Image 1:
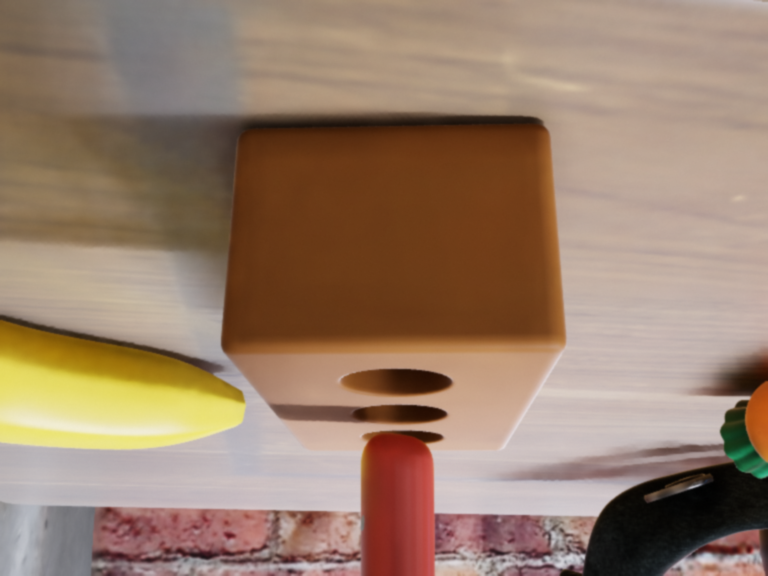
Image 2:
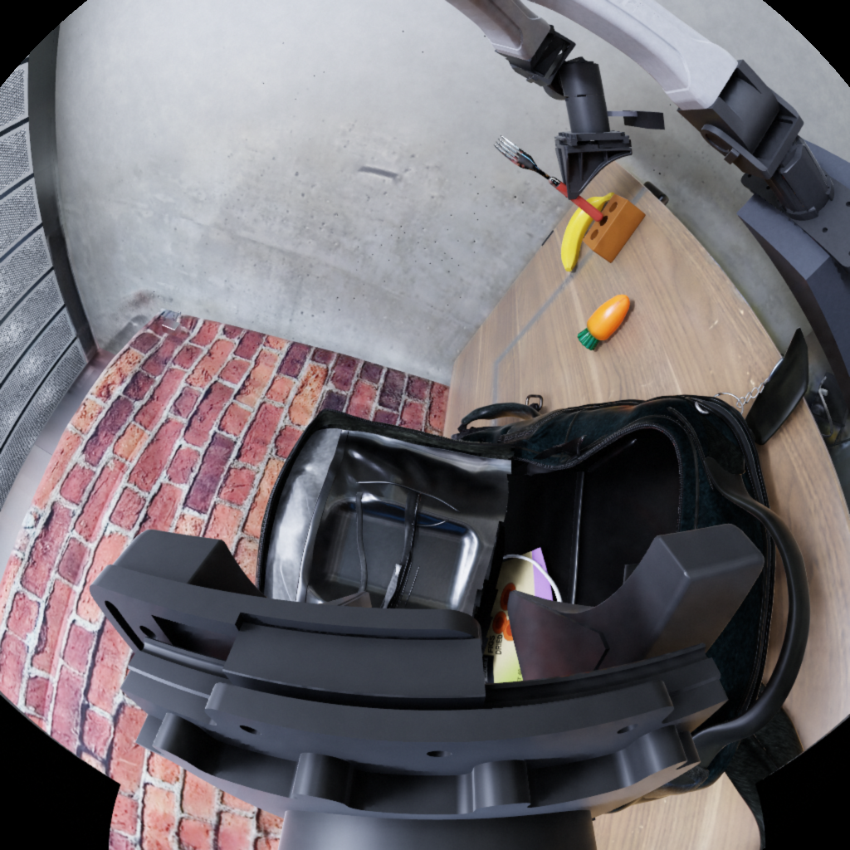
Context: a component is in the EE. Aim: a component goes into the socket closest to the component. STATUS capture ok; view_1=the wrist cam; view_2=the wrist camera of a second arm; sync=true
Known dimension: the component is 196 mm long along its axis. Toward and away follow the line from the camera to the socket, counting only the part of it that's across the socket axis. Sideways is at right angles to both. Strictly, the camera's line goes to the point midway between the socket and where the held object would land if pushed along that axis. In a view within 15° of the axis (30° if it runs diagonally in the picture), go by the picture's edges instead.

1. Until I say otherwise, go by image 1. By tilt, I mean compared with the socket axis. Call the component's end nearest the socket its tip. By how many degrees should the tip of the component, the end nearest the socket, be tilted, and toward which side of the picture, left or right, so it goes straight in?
4° to the left
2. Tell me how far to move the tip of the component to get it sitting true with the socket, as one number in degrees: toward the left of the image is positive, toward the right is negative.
4°
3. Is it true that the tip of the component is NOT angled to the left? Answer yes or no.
yes
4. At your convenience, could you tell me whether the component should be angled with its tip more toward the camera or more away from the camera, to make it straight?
Toward
